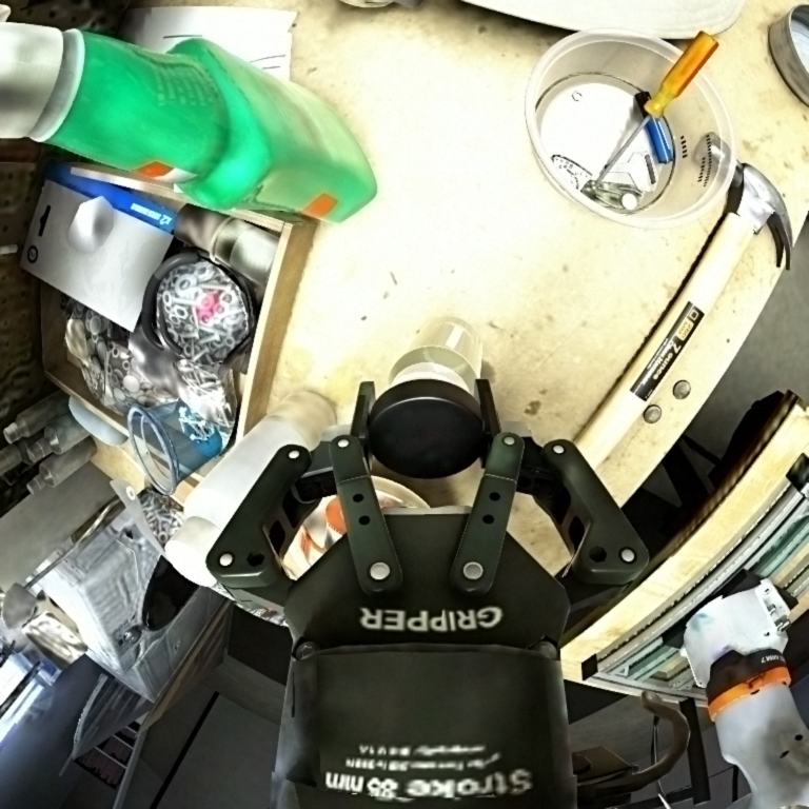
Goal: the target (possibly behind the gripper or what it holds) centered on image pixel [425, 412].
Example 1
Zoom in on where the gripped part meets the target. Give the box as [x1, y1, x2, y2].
[340, 340, 550, 550]
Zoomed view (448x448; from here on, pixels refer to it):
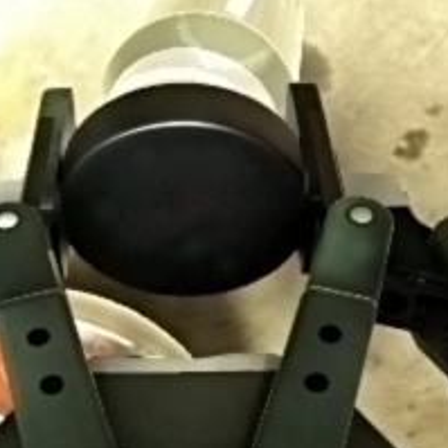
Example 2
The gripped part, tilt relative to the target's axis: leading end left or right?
left
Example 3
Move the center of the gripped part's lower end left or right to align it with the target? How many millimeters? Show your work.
Leading end at (184, 179), target at (181, 155)
Gap along the axis ≈ 9.5 mm
Pushed straight on, it lands at (191, 158)
Its miss has a component of 10.5 px right
Scale that way ≈ 4.68 px/mm
Offset = 10.5 / 4.68 = 2.2 mm
=> left, 2.2 mm
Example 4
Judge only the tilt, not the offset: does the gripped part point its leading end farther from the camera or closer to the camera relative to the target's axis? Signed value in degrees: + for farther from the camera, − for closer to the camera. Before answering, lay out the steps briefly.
Leading end at (184, 179)
10 mm back along its center line: (183, 214)
If it were straight, that would be at (176, 202)
The difference has a component of 9.9 px farther from the camera
At about 4.4 px/mm, that's 9.9 / 4.4 = 2.2 mm
Its rear end leans asin(2.2 / 10) = 13° that way, so its leading end points closer to the camera
=> -13
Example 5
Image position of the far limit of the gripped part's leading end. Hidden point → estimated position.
(151, 255)
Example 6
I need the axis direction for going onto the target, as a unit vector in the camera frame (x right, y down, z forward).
[0.20, -0.42, 0.88]
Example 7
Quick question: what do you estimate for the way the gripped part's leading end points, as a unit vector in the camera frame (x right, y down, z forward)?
[0.06, -0.66, 0.75]
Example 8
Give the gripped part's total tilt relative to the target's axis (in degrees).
18°
